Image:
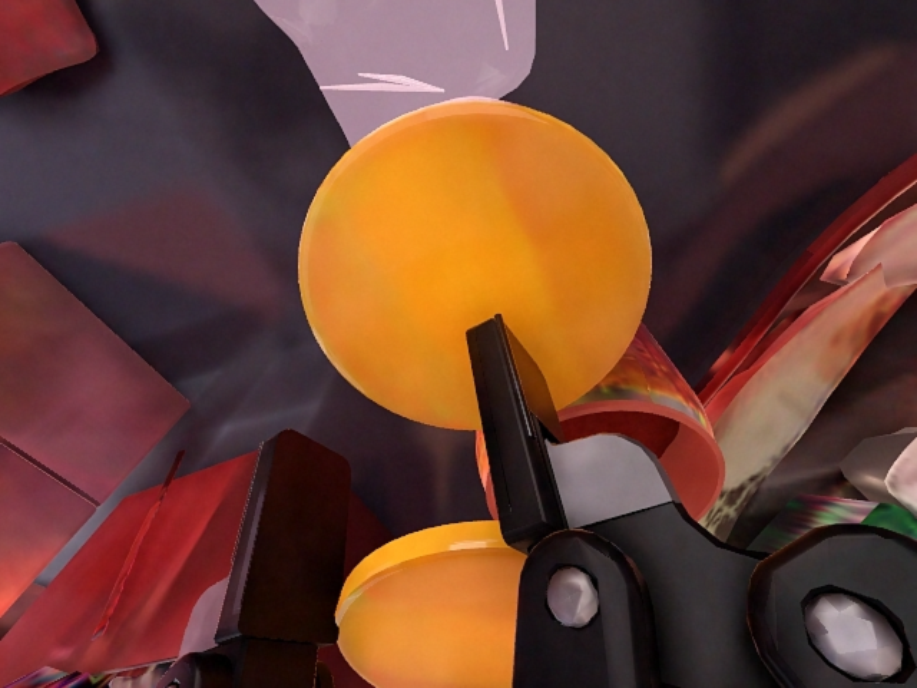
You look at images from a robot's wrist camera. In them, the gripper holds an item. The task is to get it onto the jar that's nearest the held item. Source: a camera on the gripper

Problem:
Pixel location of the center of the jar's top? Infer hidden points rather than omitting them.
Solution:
[601, 493]

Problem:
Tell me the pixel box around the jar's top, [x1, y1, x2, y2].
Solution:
[485, 405, 726, 558]

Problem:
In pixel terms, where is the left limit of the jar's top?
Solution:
[487, 507]

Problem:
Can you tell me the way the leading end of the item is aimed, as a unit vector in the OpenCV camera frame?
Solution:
[0.06, -0.48, 0.87]

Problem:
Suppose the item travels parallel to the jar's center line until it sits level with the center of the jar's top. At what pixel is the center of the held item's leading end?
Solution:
[494, 495]

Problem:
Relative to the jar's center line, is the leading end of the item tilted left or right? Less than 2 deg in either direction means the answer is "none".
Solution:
none

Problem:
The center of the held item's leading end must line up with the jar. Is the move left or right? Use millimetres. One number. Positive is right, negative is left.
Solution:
28

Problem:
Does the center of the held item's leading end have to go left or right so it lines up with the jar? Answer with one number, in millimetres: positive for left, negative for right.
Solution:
-28
